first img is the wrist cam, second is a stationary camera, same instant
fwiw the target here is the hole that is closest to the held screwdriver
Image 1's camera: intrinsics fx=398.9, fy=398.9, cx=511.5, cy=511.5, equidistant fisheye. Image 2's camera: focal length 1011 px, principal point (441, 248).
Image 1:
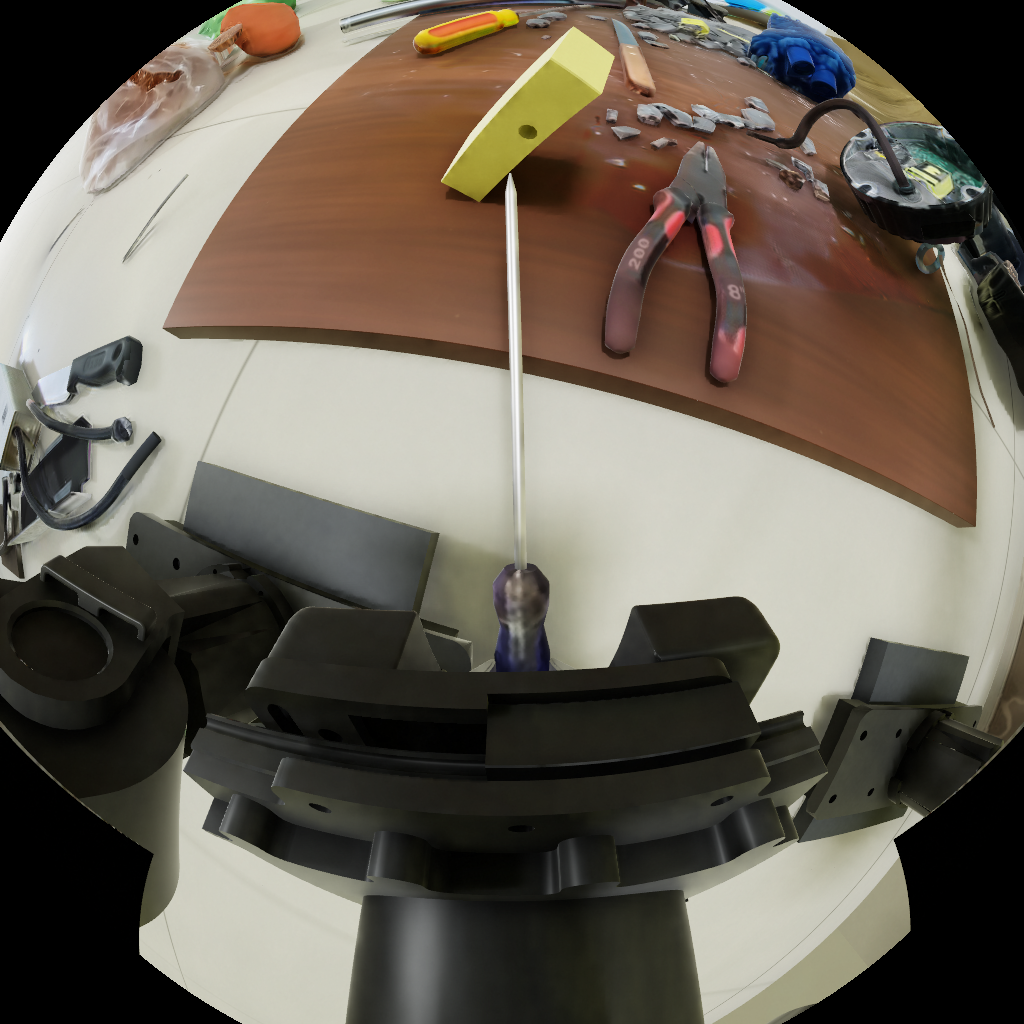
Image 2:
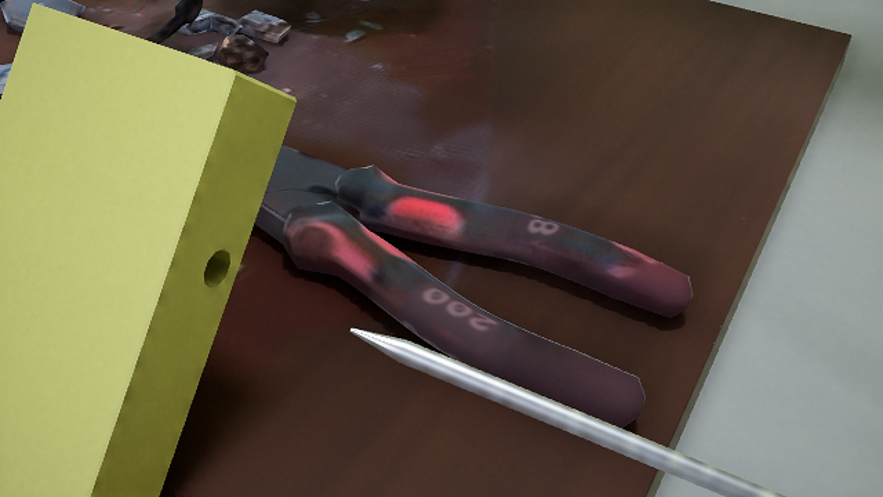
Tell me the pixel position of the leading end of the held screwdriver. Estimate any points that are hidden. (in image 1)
(510, 173)

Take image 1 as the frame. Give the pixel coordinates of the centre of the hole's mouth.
(527, 132)

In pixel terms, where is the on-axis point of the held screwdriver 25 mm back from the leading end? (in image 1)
(511, 223)

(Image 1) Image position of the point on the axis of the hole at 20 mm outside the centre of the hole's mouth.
(516, 155)

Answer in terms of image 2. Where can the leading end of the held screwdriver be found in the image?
(350, 329)

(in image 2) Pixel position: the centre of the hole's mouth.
(217, 268)

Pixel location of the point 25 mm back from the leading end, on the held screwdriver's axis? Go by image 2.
(470, 379)

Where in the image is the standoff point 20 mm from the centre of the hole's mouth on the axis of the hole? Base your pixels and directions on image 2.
(299, 303)

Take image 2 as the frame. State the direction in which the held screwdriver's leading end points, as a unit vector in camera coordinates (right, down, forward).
[-0.92, -0.38, -0.01]

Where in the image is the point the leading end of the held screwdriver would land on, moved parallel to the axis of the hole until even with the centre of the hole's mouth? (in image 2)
(219, 273)

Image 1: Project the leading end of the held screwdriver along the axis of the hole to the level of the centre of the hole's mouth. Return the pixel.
(529, 135)

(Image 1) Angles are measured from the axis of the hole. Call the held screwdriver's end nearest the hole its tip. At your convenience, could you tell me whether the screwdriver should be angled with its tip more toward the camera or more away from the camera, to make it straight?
Away

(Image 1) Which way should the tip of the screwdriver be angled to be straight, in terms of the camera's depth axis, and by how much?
Away from the camera, 8.4°

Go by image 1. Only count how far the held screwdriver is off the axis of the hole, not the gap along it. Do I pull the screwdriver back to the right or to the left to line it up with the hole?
left

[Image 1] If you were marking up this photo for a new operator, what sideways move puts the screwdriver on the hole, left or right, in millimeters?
Left, 1.0 mm

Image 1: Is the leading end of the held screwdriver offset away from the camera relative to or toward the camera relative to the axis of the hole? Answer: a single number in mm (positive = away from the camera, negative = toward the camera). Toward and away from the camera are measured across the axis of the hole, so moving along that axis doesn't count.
1.4

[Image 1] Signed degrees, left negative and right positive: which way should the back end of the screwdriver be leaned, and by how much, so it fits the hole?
-19.2°

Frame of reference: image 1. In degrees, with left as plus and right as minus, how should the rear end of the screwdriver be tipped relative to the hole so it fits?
+19.2°
